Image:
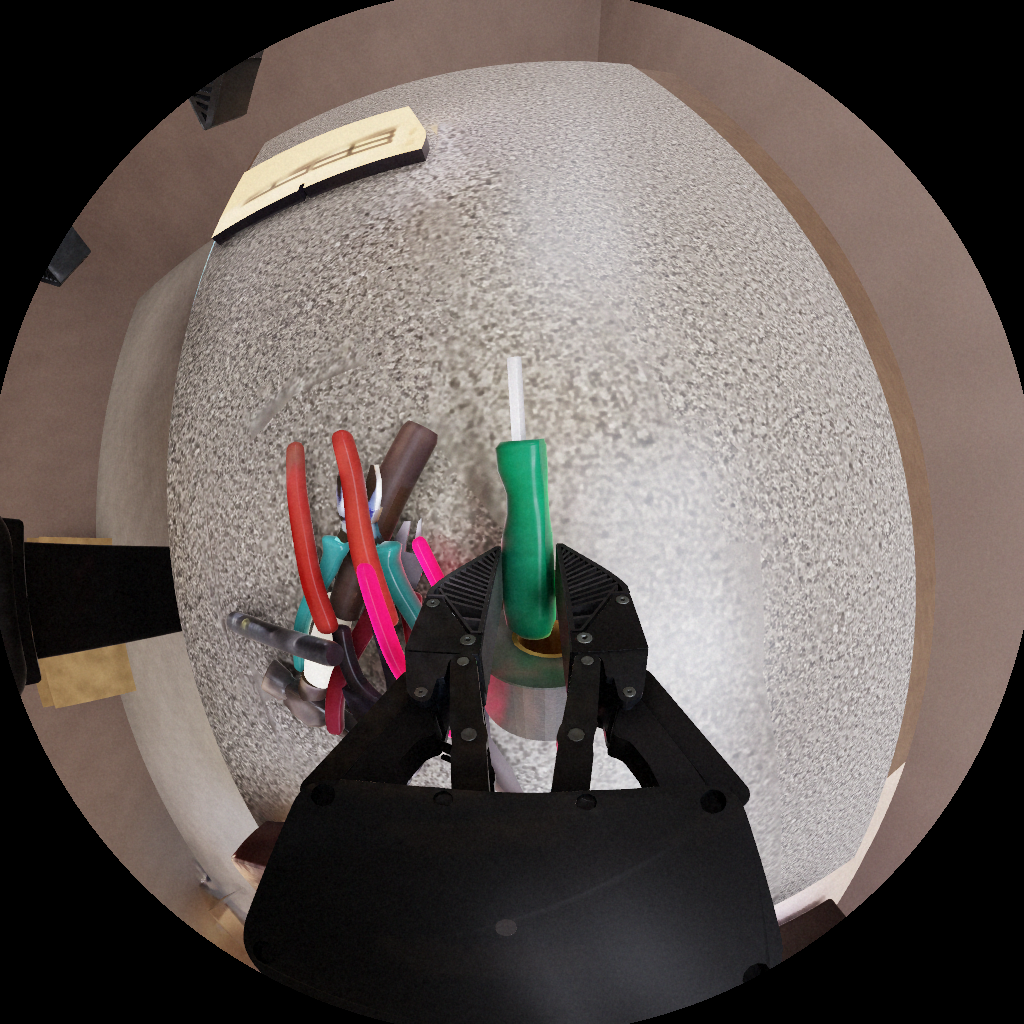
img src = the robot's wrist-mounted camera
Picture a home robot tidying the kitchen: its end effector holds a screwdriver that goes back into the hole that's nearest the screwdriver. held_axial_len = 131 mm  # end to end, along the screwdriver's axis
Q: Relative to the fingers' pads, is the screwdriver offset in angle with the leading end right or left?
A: Right
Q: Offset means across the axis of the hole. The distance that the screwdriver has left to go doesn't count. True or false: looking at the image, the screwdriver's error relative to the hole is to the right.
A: False
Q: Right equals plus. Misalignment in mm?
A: -6.5 mm
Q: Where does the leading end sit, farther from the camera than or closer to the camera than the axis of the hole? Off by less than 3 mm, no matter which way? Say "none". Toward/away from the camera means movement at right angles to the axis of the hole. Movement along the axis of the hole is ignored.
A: none
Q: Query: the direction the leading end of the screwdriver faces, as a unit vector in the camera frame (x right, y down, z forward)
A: [0.07, 0.97, 0.22]
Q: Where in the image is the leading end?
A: (533, 634)
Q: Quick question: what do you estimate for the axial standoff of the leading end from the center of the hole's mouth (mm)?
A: 2.1
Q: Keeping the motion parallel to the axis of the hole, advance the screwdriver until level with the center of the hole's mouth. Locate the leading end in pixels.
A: (533, 637)
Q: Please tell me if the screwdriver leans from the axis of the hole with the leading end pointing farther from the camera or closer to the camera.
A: Closer
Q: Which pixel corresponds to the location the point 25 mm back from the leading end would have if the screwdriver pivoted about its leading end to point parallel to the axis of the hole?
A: (531, 592)
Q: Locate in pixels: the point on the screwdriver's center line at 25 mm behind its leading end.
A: (531, 589)
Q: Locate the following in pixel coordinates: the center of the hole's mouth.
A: (546, 637)
